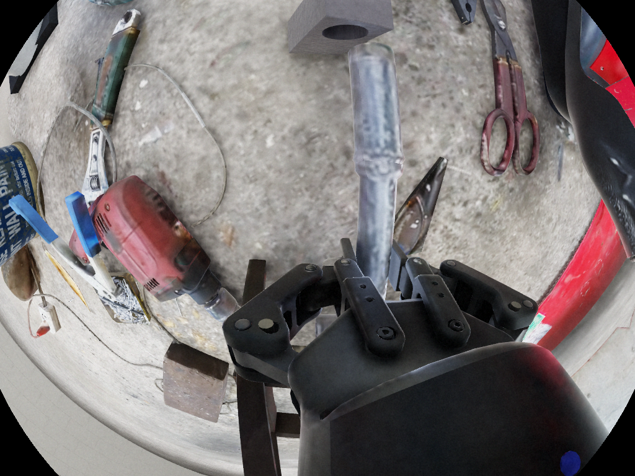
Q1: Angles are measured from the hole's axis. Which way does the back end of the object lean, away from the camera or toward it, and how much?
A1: Toward the camera, 13 degrees.

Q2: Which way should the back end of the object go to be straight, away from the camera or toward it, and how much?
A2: Away from the camera, 13 degrees.

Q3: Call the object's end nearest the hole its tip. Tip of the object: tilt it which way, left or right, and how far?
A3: 3° to the right

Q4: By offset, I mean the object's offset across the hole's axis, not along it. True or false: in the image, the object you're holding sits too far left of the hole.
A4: False

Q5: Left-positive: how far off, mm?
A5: -15.6 mm

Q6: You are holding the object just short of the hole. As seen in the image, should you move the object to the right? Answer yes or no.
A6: No
